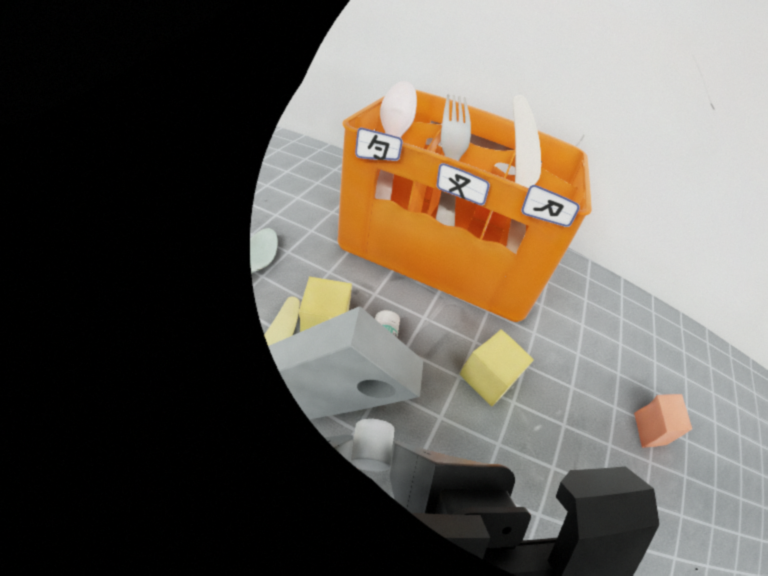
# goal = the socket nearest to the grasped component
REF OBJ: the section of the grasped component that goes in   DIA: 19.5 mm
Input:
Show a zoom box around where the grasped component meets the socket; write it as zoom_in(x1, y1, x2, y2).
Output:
zoom_in(320, 370, 460, 510)
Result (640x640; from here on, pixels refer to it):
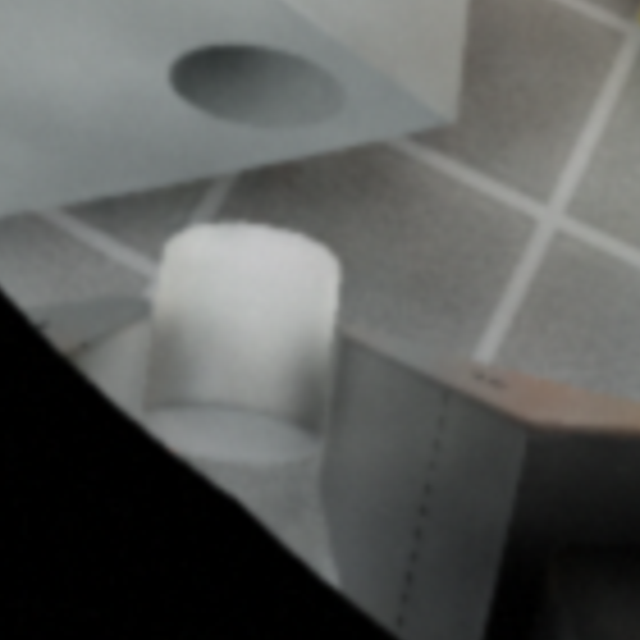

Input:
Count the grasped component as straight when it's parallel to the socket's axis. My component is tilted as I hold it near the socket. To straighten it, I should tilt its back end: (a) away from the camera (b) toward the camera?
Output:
a

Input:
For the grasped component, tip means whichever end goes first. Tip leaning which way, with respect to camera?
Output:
Away from the camera.

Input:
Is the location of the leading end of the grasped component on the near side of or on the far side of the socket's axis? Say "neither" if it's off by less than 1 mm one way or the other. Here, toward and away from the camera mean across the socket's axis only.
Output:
neither

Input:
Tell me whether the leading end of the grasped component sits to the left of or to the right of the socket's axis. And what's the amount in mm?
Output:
Right, 2.7 mm

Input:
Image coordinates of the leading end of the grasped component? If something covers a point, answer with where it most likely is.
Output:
(252, 260)

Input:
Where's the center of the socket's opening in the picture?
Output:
(257, 88)

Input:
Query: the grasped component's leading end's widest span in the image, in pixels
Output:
176 px

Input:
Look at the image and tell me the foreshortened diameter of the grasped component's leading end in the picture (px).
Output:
71 px

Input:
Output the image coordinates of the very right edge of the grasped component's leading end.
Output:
(339, 272)

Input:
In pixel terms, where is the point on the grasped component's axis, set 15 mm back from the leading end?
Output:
(234, 383)

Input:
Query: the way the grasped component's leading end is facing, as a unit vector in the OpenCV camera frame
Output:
[0.11, -0.69, 0.72]

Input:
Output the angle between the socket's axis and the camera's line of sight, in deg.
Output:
63 degrees

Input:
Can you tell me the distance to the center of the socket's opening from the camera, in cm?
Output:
20.3 cm

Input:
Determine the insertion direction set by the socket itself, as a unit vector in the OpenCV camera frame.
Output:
[0.14, -0.73, 0.67]

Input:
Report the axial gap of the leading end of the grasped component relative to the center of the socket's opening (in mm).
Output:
21.6 mm

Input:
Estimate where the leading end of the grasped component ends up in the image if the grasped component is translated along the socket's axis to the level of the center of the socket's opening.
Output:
(280, 92)
